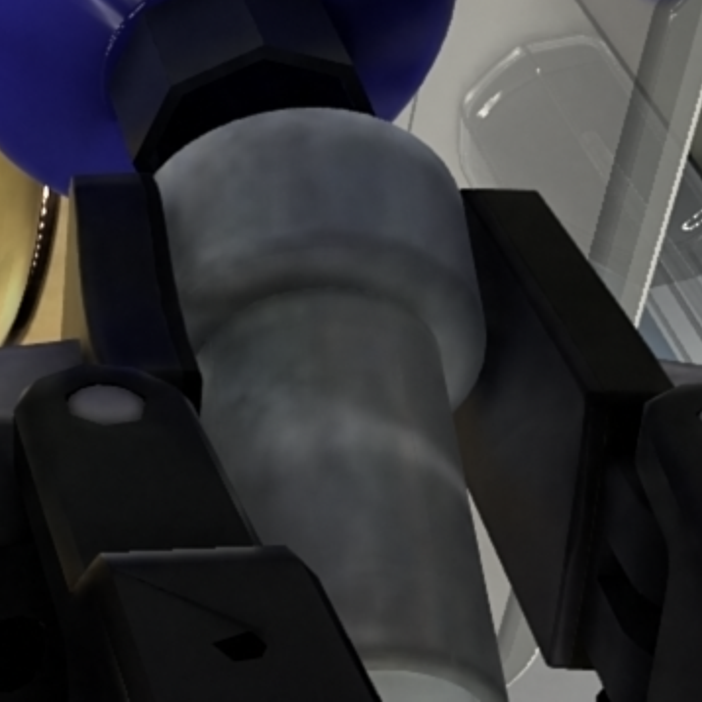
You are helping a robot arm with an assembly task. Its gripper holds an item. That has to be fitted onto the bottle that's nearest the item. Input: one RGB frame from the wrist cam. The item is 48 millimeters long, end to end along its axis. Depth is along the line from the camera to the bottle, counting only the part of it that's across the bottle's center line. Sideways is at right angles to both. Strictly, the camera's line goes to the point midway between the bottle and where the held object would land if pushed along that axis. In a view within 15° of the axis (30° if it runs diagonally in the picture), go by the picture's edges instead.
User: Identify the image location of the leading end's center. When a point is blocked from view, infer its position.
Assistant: [295, 229]

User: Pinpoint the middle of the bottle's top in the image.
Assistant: [259, 149]

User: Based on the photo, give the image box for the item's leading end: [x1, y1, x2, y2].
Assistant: [130, 105, 461, 342]

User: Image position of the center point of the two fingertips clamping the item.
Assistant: [288, 283]

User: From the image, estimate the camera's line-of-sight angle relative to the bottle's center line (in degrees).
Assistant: 41°

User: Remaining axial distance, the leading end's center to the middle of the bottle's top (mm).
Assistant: 9.9 mm

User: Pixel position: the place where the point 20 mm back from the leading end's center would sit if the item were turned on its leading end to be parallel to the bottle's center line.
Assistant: [366, 398]

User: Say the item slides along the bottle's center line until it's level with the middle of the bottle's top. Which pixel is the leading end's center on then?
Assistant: [264, 157]

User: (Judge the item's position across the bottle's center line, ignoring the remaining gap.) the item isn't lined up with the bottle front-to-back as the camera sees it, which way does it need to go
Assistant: forward, toward the camera

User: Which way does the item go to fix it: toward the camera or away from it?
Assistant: Toward the camera, 1.1 mm.

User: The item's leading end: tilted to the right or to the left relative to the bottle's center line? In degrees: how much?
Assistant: Right, 8°

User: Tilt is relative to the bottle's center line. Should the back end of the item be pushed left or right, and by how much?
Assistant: Right, 8°

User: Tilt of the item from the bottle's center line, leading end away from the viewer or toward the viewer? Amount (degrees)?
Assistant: Toward, 1°

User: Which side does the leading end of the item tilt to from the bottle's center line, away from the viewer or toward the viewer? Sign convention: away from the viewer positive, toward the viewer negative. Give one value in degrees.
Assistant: -1
